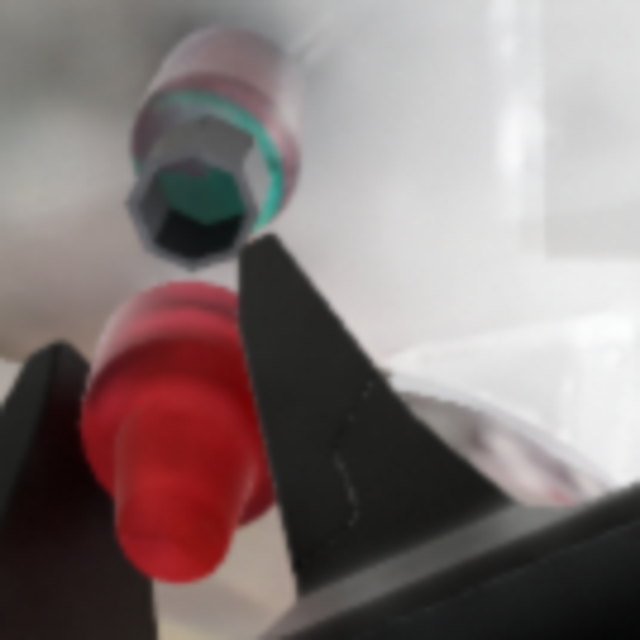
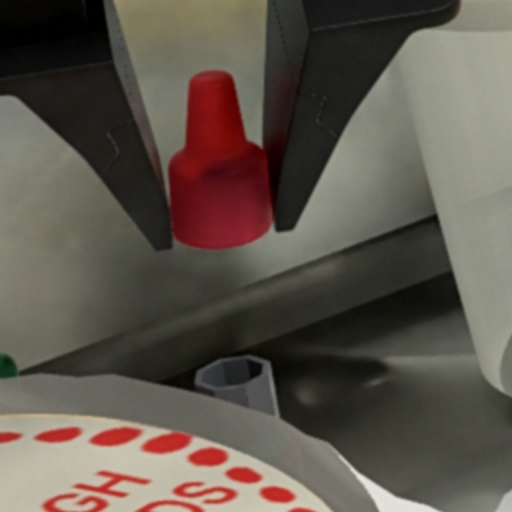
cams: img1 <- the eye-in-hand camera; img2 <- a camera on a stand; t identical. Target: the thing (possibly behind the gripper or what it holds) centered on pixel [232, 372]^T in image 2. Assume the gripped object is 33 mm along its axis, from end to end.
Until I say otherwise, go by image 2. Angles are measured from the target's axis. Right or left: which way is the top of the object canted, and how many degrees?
Right, 3.2 degrees
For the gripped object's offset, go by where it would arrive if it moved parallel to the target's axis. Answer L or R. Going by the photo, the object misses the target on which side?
R
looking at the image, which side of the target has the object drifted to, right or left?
right
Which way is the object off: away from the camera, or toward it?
toward
